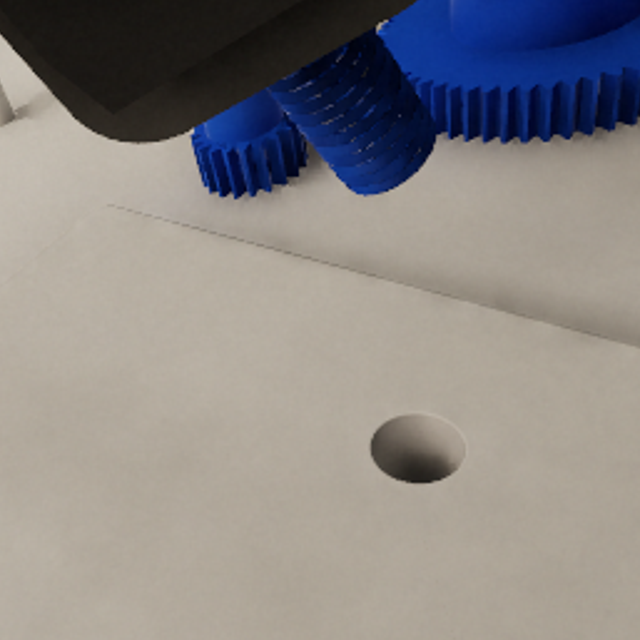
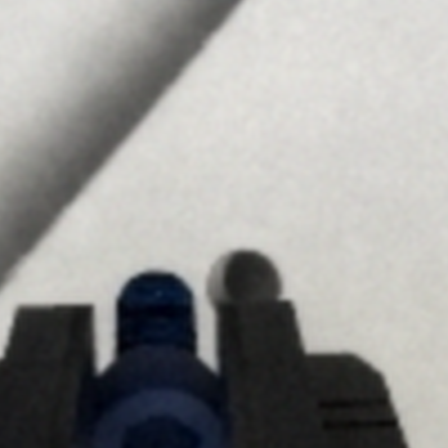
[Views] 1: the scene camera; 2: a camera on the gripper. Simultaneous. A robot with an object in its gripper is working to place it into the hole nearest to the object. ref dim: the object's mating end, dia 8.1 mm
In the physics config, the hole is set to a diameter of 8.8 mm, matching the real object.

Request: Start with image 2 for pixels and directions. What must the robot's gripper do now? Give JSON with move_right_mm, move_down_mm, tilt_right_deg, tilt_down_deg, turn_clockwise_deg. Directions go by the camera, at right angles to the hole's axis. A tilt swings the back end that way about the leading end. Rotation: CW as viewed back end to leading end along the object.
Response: {"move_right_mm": 4.3, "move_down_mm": 0.3, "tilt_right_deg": -11, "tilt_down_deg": -22, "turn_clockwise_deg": 0}
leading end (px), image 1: [387, 152]
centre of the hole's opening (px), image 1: [416, 446]
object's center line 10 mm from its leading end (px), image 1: [327, 70]
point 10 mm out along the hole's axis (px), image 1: [411, 382]
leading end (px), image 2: [155, 304]
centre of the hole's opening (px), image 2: [242, 286]
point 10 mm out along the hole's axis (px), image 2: [230, 292]
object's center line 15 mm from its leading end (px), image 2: [156, 377]
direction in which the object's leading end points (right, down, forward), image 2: [-0.02, -0.32, 0.95]
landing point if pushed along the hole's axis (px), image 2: [207, 283]
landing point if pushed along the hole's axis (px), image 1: [411, 414]
